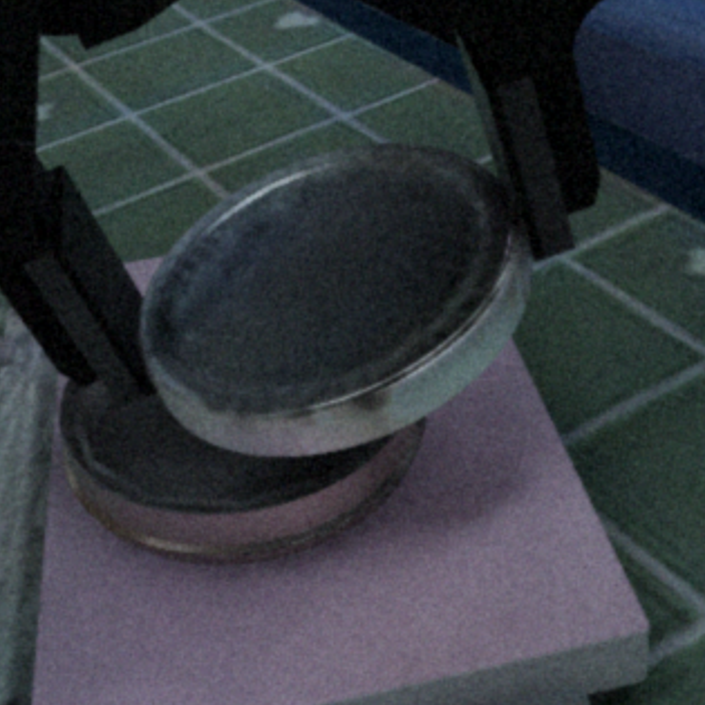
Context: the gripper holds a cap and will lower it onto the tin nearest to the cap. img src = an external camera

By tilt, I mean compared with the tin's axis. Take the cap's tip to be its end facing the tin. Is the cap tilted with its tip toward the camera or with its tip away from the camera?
It's tilted 3° with its tip away from the camera.
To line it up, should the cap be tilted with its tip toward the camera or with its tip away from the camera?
Tilt it 3° with its tip toward the camera.
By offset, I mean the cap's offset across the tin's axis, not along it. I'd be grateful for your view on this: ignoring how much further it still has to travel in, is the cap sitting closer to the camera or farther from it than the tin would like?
closer
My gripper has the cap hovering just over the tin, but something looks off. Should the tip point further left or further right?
Further left.
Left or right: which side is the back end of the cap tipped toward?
Left
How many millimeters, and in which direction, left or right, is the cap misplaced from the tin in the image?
19.3 mm, right
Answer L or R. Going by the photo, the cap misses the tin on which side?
R
